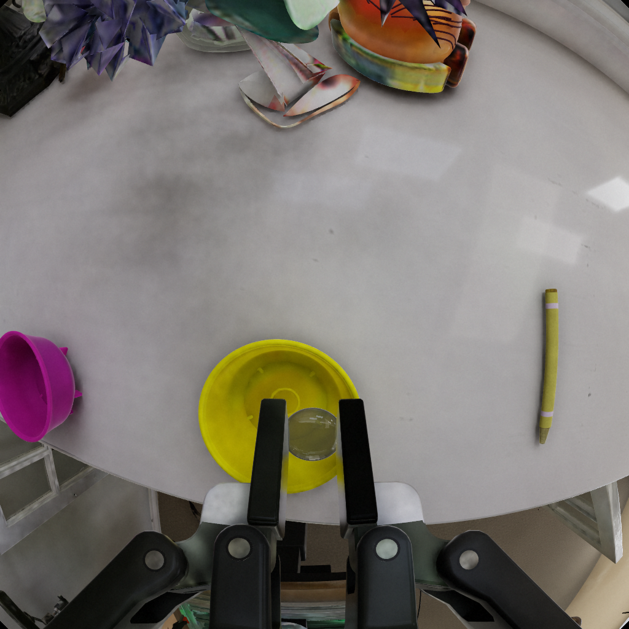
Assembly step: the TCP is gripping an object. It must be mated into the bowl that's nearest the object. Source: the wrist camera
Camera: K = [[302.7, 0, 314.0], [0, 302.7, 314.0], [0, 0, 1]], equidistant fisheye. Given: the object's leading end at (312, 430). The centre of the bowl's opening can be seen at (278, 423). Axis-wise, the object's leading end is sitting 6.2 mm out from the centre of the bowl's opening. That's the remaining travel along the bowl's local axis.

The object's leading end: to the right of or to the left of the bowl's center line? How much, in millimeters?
Right, 12 mm
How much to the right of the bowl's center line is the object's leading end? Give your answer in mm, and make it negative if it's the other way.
+12
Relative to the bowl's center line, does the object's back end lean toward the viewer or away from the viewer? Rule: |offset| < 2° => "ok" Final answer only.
Away
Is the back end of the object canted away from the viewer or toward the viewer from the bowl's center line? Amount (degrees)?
Away, 9.8°
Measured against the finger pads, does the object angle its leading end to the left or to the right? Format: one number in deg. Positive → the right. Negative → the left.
-0.4
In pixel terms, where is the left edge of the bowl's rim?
(202, 409)
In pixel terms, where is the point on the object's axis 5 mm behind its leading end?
(312, 438)
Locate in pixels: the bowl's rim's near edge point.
(288, 345)
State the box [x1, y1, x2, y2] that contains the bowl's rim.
[202, 344, 357, 490]
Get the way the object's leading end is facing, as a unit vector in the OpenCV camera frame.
[-0.02, -0.14, 0.99]
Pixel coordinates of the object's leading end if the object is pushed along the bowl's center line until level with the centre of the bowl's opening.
(312, 424)
